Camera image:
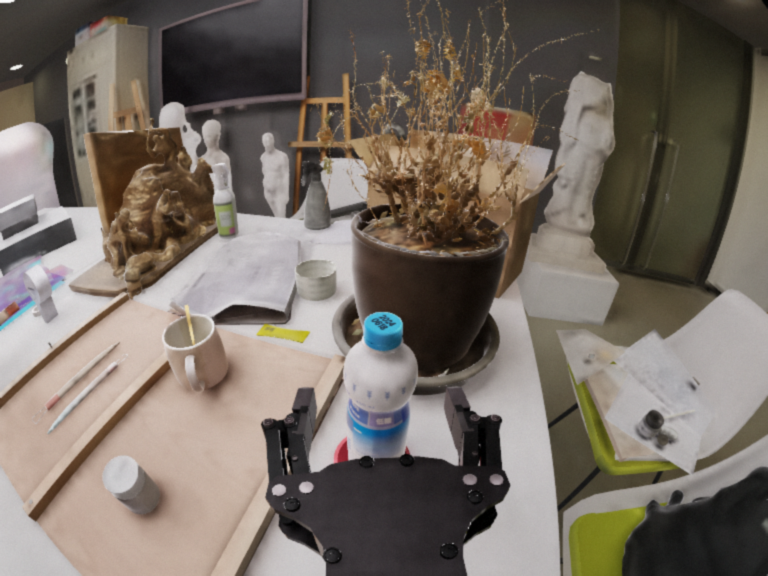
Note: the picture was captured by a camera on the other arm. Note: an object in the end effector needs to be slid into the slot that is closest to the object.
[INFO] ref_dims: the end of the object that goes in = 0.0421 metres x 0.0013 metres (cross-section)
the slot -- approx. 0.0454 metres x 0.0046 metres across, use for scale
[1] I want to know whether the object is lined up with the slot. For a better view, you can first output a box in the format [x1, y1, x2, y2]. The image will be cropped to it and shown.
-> [0, 250, 100, 350]
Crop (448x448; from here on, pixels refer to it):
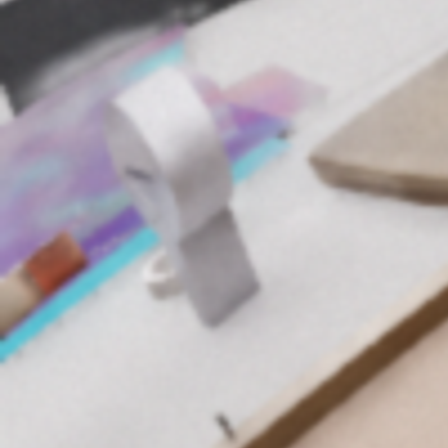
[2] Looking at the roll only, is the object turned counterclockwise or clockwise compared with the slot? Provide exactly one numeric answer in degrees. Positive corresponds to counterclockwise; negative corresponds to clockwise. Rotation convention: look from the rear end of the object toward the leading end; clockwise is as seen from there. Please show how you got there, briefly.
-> Across its leading end, its midline runs from [123, 173] to [162, 215]
Matched to the slot, that would run from [129, 189] to [156, 199]
So it's rolled about 29° clockwise
So: -29
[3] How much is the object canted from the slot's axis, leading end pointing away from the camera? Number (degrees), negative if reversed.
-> 0
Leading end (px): [142, 194]
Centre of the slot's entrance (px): [139, 175]
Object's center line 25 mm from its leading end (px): [109, 220]
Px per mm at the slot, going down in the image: 1.9
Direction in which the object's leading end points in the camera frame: [0.14, -0.51, 0.85]
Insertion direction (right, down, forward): [0.14, -0.50, 0.85]
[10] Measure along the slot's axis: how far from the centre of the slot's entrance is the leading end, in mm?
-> Hard to tell at this size: roughly 0 to 52 mm. A closer look would help.
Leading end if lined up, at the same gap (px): [136, 177]
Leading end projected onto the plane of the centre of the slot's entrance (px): [146, 191]
